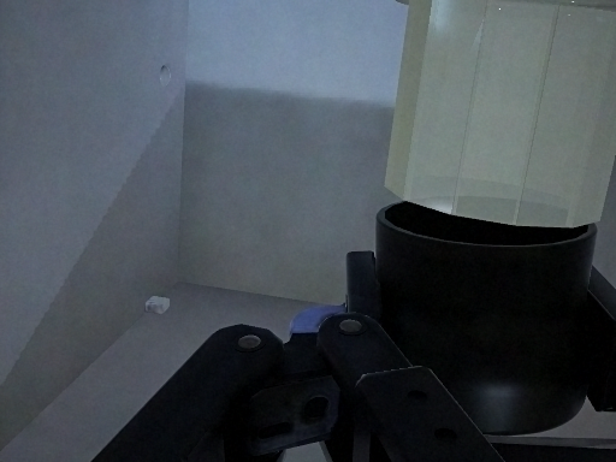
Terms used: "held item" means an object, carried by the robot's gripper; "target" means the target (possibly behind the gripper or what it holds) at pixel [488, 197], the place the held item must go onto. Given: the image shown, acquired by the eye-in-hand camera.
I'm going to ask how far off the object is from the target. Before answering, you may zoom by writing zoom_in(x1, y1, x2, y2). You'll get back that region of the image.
zoom_in(246, 90, 616, 460)
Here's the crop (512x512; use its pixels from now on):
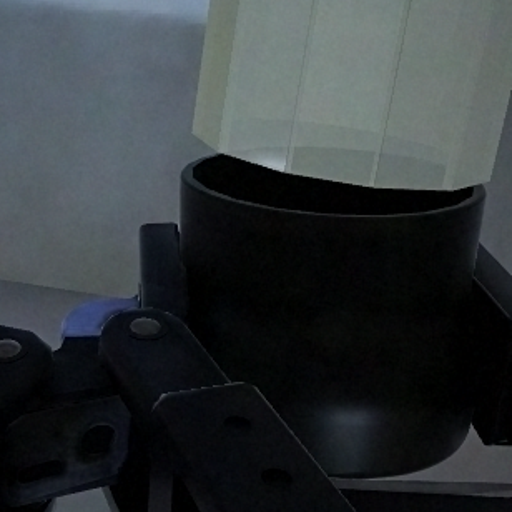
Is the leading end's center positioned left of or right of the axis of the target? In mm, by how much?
Left, 0.5 mm
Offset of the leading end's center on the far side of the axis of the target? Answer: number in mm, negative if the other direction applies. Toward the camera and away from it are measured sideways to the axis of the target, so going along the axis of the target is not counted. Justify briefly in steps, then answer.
Leading end at (328, 175), target at (336, 148)
Gap along the axis ≈ 6.8 mm
Pushed straight on, it lands at (335, 133)
Its miss has a component of 15.1 px farther from the camera
Scale that way ≈ 1.26 px/mm
Offset = 15.1 / 1.26 = 12.0 mm
Answer: 12.0
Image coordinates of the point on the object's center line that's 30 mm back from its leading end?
(316, 348)
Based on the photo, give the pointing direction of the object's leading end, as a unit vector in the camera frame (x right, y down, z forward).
[-0.01, -0.96, -0.27]
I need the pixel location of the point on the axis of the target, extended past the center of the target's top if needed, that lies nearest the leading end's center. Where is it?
(327, 193)
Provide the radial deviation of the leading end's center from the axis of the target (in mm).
11.9 mm
